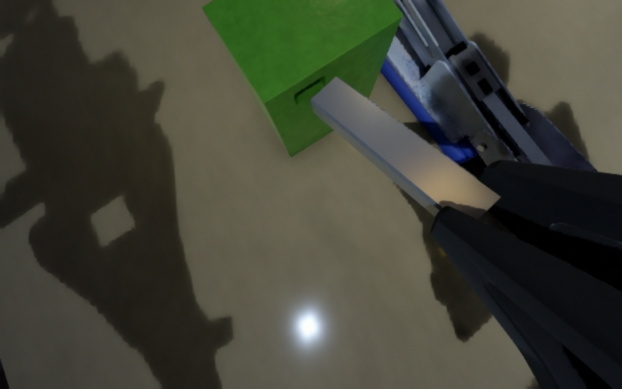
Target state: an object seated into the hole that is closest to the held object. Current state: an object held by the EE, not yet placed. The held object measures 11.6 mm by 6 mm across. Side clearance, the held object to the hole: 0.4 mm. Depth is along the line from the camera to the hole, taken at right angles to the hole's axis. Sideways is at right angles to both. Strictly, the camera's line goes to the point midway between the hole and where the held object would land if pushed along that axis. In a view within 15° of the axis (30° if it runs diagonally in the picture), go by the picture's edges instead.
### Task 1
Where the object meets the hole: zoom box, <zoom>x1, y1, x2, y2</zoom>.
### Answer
<zoom>270, 0, 490, 220</zoom>
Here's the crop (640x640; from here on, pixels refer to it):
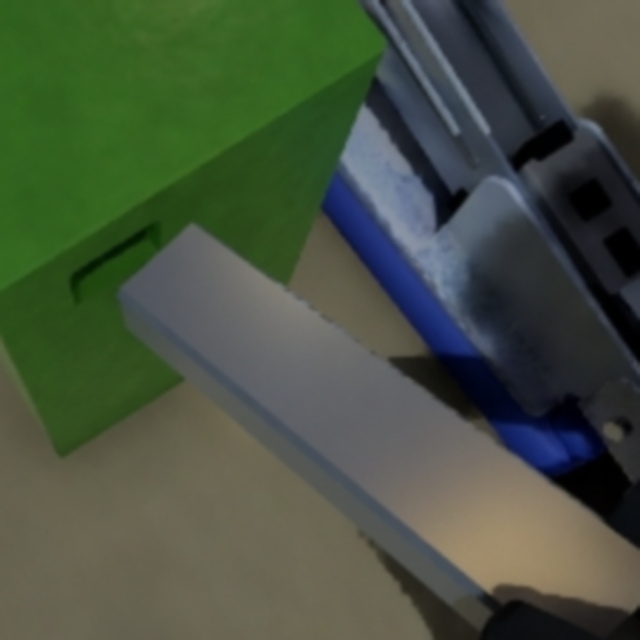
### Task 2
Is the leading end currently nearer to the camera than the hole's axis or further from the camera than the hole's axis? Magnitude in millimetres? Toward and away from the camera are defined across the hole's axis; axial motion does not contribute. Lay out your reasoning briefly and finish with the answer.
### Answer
Leading end at (160, 275), hole at (116, 263)
Gap along the axis ≈ 6.6 mm
Pushed straight in, it lands at (127, 227)
Its miss has a component of 19.8 px nearer to the camera
Scale that way ≈ 4.48 px/mm
Offset = 19.8 / 4.48 = 4.4 mm
Answer: 4.4 mm nearer
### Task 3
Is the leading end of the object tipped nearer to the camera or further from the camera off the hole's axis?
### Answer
further
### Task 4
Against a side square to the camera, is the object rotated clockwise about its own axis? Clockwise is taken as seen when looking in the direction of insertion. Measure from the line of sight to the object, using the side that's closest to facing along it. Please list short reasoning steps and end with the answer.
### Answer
Across its leading end, its midline runs from (121, 310) to (199, 239)
Square to the camera, that would run from (129, 322) to (193, 225)
So it's rolled about 25° clockwise
Answer: yes
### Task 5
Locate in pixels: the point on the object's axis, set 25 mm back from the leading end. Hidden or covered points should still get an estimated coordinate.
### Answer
(336, 414)
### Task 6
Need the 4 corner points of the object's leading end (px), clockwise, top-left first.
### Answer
(115, 292), (197, 218), (202, 260), (126, 328)
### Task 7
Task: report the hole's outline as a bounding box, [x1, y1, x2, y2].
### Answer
[68, 217, 161, 306]
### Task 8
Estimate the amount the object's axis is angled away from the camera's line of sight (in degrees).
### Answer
56
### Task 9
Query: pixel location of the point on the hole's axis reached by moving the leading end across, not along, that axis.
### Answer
(146, 308)
